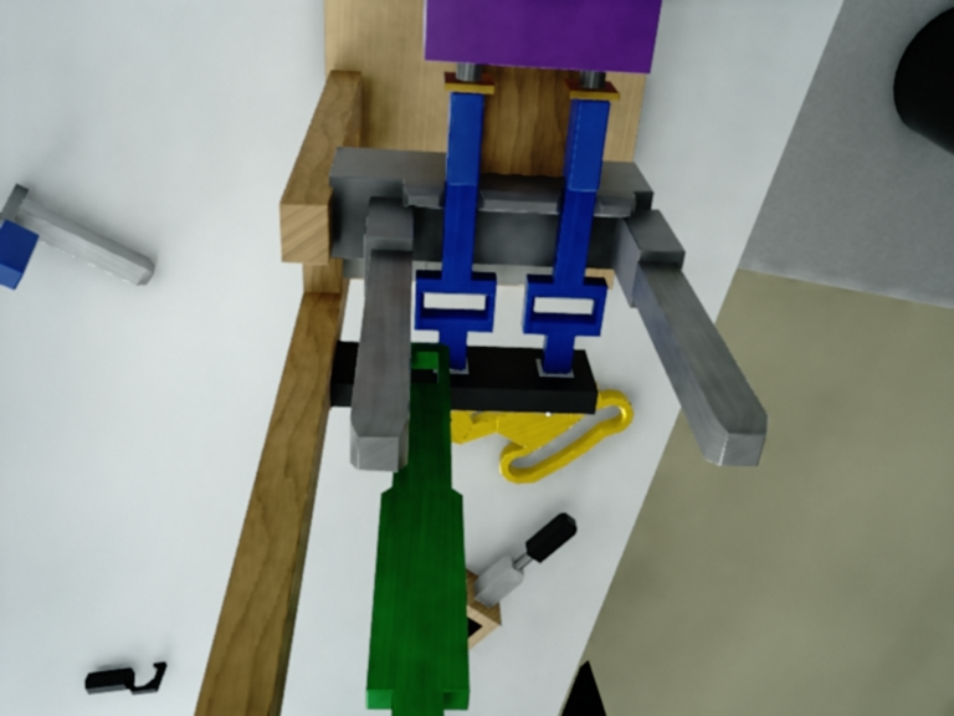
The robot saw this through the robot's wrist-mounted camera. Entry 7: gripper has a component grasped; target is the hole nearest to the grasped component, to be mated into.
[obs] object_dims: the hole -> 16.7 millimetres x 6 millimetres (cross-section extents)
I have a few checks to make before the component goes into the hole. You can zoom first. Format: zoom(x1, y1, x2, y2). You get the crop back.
zoom(320, 270, 550, 500)
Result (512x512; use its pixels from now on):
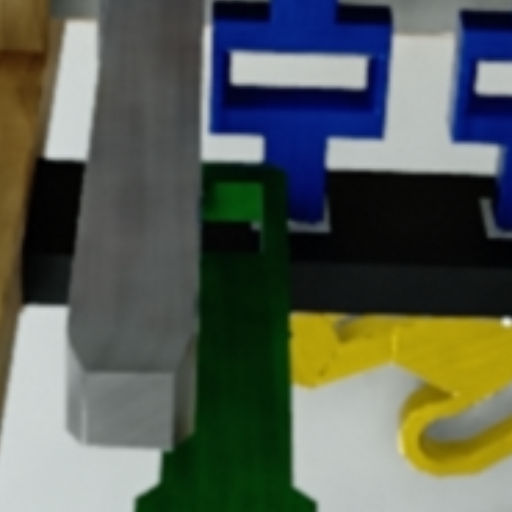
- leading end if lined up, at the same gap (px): [306, 173]
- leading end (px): [232, 167]
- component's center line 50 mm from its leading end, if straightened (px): [233, 440]
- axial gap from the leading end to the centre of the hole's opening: 22.5 mm

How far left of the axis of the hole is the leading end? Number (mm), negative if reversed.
8.2
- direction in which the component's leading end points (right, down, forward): [-0.04, -0.55, 0.83]
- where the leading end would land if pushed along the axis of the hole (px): [231, 76]
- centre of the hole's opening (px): [299, 81]
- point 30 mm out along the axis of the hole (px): [308, 207]

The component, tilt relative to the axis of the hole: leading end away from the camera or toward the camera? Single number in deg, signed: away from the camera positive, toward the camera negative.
-3.0

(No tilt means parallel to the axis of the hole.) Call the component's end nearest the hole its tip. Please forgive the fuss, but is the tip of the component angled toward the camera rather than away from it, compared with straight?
Yes
